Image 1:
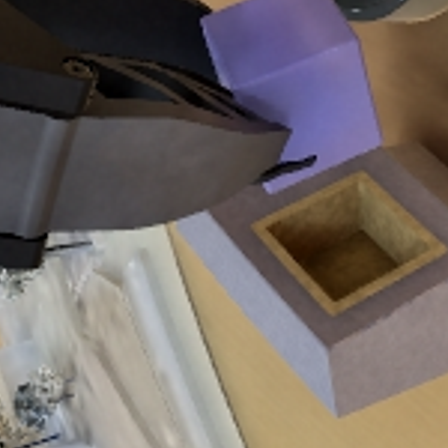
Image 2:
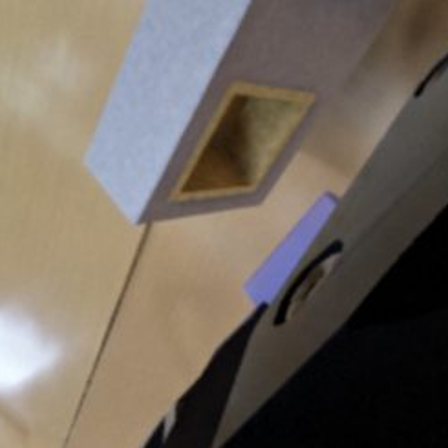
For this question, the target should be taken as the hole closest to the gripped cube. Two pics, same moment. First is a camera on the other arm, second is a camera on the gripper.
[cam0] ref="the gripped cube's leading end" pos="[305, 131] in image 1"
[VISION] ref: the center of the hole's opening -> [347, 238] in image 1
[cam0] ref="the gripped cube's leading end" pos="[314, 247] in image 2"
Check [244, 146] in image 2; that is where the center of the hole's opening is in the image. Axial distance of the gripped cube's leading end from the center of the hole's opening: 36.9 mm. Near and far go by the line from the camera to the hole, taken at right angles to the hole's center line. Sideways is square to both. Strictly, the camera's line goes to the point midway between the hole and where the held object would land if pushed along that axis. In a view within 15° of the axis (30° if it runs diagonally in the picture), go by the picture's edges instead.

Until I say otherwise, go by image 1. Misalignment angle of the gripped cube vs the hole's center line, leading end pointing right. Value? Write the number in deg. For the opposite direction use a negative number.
11
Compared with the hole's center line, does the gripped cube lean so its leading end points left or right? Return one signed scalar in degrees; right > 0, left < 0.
11
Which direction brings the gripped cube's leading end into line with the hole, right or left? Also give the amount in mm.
Right, 8 mm
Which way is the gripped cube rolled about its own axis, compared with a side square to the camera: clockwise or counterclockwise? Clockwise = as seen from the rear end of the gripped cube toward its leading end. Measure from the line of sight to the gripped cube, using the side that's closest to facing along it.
Counterclockwise
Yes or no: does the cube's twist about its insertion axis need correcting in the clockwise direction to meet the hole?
No
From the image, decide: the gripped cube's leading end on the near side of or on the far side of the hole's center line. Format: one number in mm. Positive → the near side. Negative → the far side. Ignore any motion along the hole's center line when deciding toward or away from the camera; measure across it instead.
4
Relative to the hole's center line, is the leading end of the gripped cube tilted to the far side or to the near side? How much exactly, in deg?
Far side, 2°
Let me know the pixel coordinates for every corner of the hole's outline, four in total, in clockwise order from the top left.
[264, 227], [360, 180], [432, 248], [334, 303]
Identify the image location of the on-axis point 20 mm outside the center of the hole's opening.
[343, 176]
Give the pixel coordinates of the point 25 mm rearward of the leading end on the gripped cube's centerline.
[279, 41]
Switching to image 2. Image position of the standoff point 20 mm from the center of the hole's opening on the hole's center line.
[290, 197]
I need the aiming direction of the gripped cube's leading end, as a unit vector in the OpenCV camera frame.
[-0.57, -0.71, 0.42]
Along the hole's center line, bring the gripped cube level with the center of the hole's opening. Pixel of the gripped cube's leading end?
[222, 144]
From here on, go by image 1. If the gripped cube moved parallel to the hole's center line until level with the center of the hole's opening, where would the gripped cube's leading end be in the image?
[316, 252]
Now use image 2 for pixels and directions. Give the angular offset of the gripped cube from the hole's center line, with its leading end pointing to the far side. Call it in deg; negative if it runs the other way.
11
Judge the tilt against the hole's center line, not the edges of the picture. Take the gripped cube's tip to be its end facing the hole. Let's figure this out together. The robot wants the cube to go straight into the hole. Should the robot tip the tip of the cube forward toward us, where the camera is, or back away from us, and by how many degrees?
Forward toward us, 11 degrees.
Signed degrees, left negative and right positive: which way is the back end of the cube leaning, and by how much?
-2°
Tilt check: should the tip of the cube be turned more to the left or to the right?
left
